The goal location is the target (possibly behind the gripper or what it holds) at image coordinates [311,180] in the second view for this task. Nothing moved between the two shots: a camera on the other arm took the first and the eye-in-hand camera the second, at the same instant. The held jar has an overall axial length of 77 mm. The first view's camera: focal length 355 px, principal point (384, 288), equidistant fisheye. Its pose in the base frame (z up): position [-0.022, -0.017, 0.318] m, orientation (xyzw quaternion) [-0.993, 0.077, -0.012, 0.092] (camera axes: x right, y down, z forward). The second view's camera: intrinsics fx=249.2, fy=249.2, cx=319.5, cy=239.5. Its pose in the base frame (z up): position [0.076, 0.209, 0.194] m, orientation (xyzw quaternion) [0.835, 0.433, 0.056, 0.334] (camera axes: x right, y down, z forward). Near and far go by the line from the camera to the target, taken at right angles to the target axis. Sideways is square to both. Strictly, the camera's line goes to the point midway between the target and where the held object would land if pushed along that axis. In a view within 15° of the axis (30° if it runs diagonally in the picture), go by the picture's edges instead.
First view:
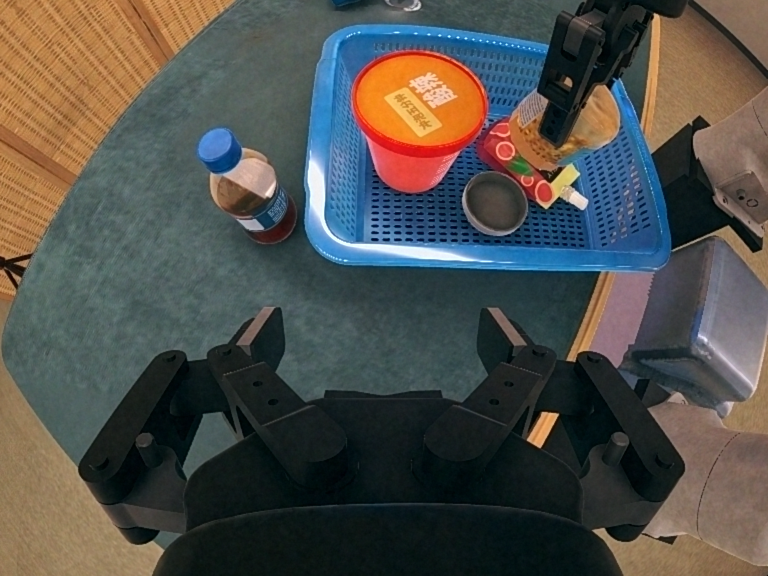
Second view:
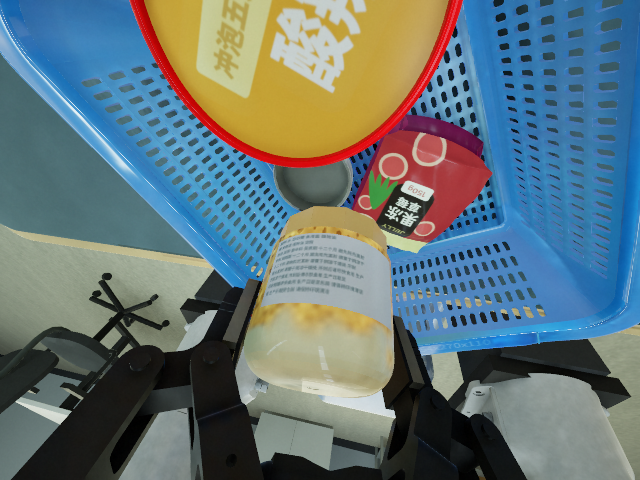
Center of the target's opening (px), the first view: (497, 200)
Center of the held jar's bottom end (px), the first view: (537, 138)
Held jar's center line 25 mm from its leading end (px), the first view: (555, 125)
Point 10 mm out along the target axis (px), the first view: (500, 196)
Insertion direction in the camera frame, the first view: [-0.01, 0.18, 0.98]
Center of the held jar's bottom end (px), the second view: (333, 242)
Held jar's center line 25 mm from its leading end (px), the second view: (328, 279)
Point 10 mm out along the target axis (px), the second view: (308, 185)
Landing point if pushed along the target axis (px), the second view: (347, 185)
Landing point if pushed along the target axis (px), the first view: (509, 179)
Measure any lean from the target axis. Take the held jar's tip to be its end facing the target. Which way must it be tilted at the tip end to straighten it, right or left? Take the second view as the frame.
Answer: right
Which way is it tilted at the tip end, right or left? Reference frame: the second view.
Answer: left
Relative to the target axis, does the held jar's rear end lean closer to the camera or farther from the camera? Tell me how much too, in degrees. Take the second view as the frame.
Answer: 13° farther
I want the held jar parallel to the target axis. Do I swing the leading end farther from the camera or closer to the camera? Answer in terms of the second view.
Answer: Farther
